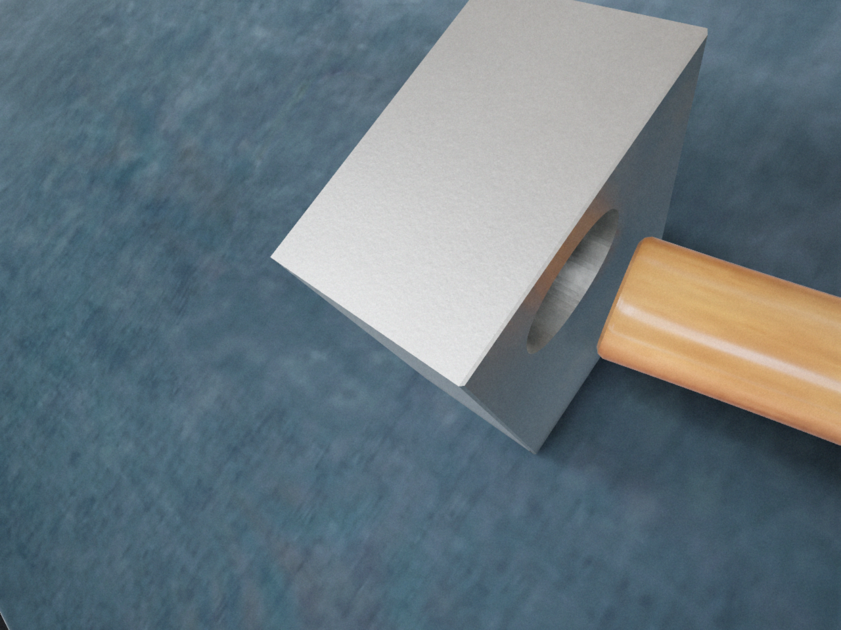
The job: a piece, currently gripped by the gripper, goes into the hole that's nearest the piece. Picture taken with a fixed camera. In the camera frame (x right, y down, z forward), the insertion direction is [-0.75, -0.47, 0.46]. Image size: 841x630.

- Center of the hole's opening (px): [574, 283]
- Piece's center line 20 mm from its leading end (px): [717, 327]
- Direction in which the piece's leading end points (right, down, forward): [-0.87, -0.35, 0.36]
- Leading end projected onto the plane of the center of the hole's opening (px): [589, 281]

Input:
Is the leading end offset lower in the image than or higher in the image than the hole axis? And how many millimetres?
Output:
Higher, 1.9 mm

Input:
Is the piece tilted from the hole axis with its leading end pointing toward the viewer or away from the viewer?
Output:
Toward

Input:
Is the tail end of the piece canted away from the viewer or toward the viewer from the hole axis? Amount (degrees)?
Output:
Away, 8°

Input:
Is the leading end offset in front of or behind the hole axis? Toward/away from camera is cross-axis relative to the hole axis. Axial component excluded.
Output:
Behind

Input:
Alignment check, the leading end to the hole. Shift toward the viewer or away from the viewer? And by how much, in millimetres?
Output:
Toward, 10.9 mm

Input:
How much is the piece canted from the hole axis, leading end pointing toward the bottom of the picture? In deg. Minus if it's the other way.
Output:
8
